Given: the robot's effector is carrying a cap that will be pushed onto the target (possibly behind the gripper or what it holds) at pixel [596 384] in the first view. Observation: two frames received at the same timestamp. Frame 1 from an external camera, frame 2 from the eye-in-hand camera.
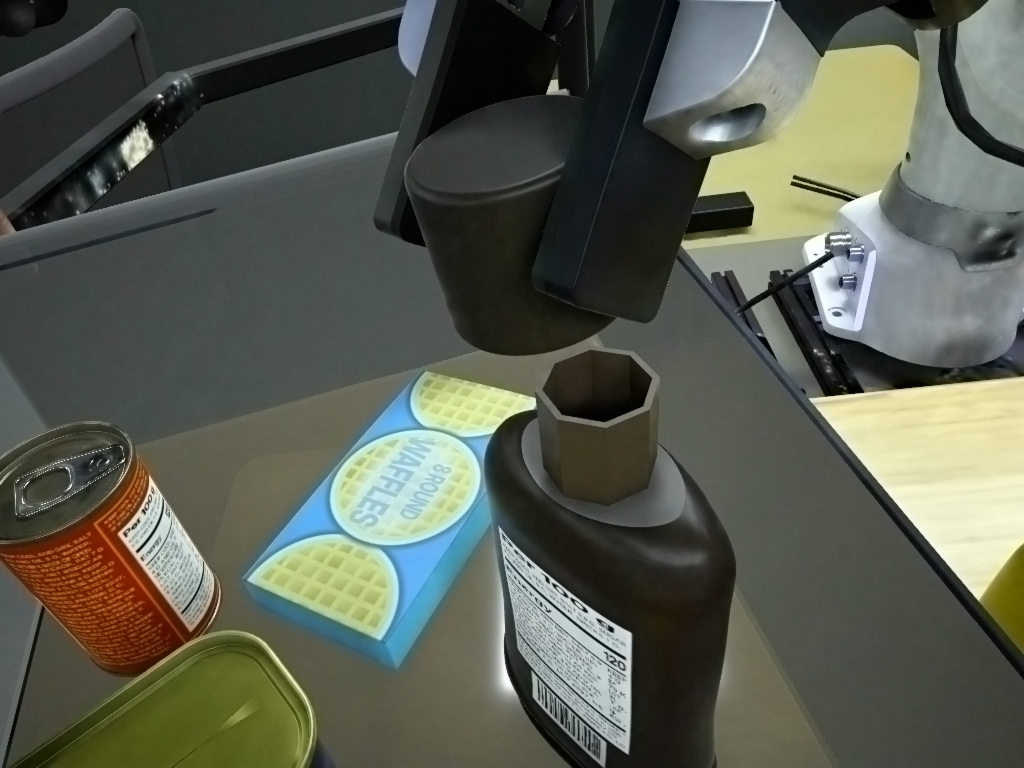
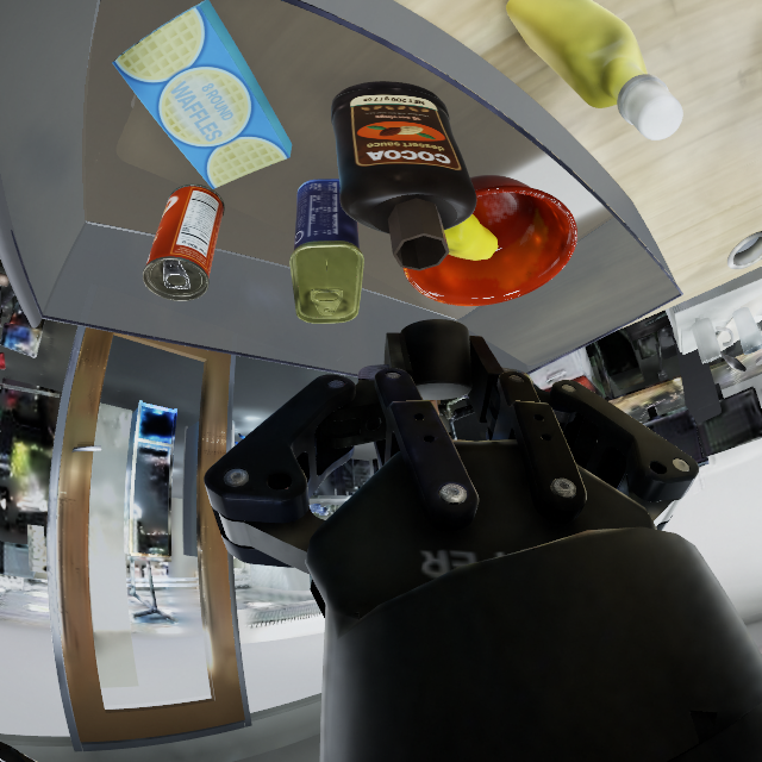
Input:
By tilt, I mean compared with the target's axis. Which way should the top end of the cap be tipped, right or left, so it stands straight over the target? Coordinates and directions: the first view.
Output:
It should be tipped right.
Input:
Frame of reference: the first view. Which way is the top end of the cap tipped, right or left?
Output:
It's tipped left.
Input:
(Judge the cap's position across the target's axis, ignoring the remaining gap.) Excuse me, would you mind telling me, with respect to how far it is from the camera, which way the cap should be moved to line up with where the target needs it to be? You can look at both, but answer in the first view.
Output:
Farther from the camera
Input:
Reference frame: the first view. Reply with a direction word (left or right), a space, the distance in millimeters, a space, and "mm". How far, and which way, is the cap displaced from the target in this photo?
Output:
left 8.6 mm
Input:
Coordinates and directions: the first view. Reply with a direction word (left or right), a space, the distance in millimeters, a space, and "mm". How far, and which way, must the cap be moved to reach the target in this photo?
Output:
right 8.6 mm
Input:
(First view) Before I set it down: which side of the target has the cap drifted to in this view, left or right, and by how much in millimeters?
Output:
Left, 8.6 millimeters
